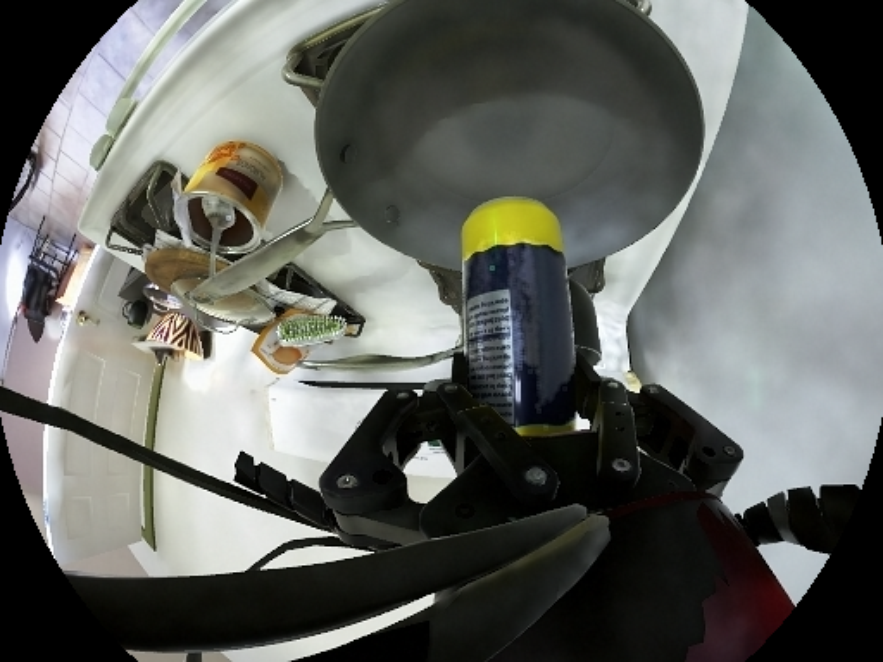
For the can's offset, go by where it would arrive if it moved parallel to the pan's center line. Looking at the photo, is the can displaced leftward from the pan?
Yes
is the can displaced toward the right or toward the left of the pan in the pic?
toward the left
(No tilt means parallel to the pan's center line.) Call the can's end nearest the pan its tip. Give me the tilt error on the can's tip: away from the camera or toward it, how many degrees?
Toward the camera, 10°
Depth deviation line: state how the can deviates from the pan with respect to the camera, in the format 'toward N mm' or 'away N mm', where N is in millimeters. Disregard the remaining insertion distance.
away 28 mm
